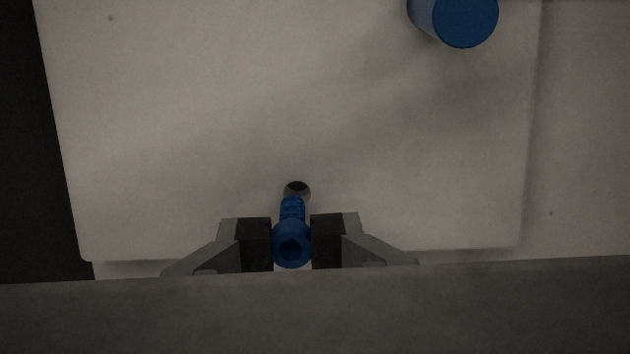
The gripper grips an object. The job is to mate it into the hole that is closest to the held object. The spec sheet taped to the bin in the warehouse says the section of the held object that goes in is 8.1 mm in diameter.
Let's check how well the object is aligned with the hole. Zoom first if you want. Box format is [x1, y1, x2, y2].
[250, 150, 350, 250]
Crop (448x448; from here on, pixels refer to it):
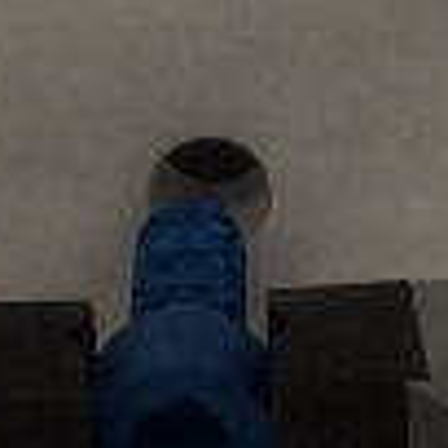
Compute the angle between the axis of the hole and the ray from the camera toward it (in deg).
22°
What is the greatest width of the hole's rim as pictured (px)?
122 px
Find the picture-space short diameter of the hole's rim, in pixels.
113 px
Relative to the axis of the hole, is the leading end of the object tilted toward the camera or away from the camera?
toward
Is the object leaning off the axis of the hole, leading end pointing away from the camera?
no
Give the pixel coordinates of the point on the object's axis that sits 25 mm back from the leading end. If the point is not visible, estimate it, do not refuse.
[183, 426]
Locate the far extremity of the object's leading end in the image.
[188, 299]
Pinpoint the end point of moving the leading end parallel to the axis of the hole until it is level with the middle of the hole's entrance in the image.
[192, 235]
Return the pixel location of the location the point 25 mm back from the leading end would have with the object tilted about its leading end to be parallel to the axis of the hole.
[182, 402]
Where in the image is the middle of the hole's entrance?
[209, 196]
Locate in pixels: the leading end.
[191, 249]
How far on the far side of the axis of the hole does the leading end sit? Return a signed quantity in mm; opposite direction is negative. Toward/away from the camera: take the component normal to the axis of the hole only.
+3
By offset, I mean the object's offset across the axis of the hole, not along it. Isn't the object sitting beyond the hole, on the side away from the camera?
Yes
